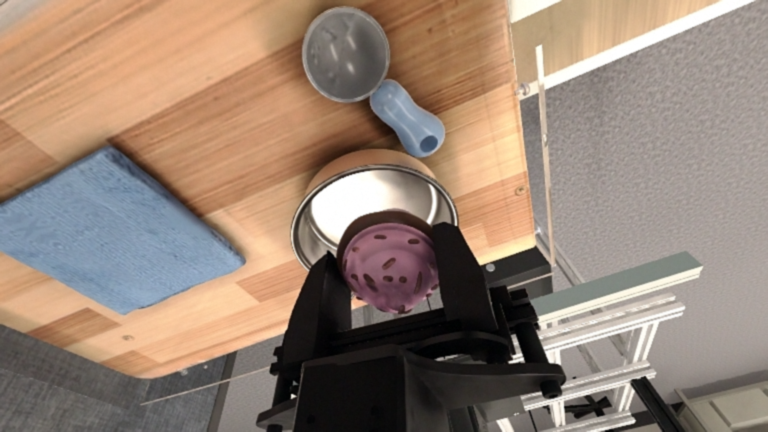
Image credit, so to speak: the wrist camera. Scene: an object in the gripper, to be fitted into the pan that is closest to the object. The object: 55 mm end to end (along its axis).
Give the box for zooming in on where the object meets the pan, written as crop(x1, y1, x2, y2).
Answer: crop(210, 0, 590, 380)
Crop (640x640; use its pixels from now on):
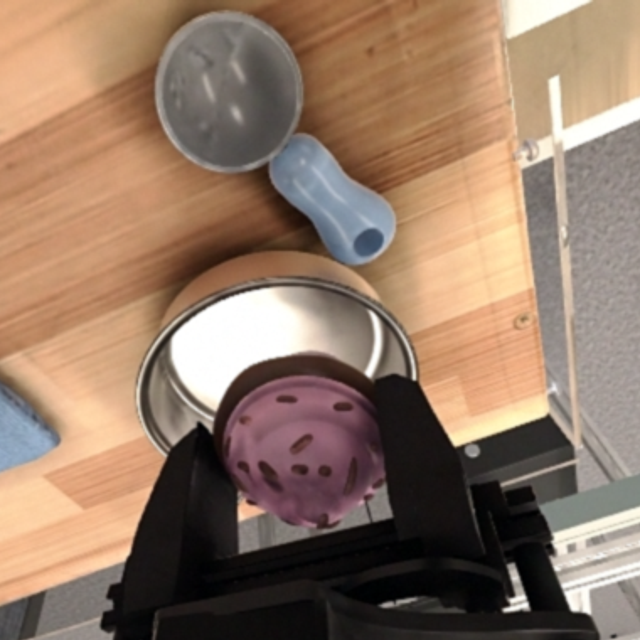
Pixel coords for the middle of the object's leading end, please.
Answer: [311, 391]
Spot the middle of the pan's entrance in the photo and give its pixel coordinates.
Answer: [283, 400]
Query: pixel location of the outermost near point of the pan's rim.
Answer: [262, 289]
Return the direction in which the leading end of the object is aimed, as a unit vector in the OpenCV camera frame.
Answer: [0.09, -0.45, 0.89]
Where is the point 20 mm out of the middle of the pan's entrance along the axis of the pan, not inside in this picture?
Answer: [289, 443]
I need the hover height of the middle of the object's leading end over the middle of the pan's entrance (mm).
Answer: 10
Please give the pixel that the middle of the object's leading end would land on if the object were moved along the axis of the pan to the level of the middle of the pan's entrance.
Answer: [307, 371]
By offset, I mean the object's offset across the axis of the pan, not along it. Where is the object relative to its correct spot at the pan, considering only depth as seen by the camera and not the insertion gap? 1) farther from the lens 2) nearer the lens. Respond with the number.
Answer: 2
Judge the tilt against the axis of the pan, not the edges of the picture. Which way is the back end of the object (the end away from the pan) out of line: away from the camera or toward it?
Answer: Toward it
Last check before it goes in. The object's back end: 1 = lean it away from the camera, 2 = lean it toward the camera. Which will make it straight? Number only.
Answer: 1
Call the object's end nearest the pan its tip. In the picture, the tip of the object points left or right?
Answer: right
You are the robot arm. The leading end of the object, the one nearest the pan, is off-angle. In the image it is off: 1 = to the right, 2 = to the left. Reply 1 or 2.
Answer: 1
